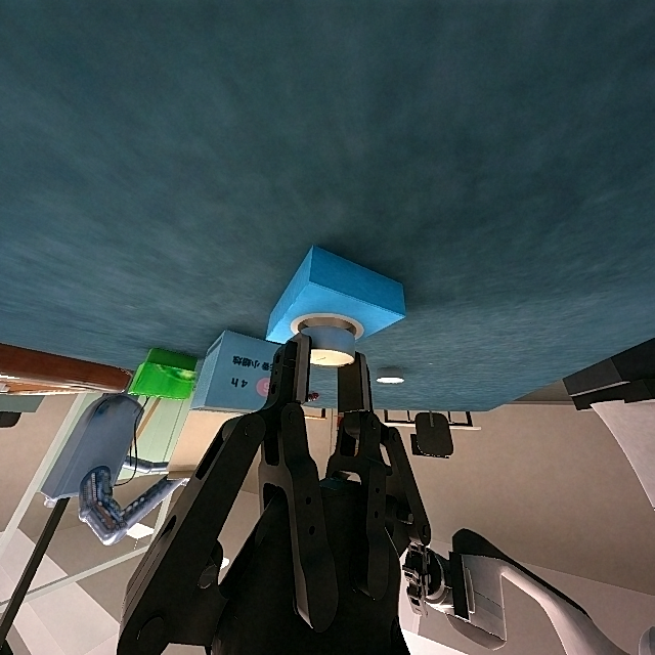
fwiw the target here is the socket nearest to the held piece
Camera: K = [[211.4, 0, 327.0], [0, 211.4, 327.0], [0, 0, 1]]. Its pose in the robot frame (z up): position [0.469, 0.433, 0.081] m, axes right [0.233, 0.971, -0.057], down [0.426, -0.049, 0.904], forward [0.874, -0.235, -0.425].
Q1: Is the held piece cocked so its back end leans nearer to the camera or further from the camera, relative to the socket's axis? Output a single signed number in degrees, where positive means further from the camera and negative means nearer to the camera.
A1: 0

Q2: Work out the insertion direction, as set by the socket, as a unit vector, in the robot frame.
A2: [0.00, 0.00, -1.00]

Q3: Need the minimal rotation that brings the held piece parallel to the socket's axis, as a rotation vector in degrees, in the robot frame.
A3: [0, 0, 0]

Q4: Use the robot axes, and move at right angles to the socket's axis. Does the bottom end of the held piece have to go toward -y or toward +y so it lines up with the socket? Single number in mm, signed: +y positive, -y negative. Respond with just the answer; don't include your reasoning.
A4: 1

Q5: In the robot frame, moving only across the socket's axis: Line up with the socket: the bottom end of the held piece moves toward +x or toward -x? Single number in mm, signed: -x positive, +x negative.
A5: 2
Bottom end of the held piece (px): (326, 337)
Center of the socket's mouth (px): (326, 330)
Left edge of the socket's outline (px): (297, 329)
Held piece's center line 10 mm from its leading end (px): (325, 351)
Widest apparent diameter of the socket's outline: 59 px
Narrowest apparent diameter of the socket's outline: 25 px
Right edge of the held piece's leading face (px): (354, 339)
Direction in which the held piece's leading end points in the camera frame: [0.06, -0.90, 0.42]
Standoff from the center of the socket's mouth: 4 mm
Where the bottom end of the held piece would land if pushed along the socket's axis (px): (326, 332)
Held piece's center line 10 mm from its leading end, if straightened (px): (325, 351)
